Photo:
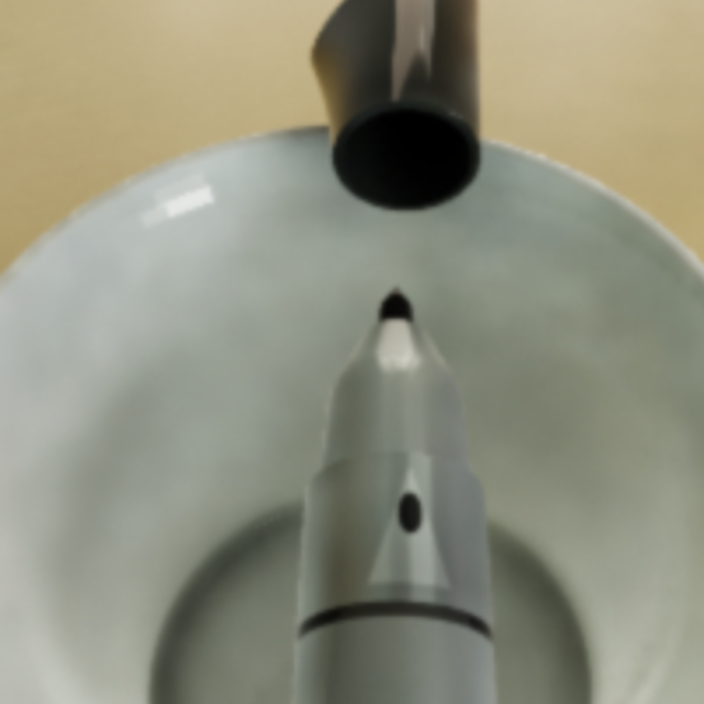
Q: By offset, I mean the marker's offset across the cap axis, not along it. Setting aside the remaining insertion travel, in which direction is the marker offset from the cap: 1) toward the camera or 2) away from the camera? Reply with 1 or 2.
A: 2

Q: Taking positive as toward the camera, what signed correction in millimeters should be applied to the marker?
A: +2.3 mm

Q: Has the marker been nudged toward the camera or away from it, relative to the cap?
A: Away from it

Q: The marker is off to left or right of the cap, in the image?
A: Left
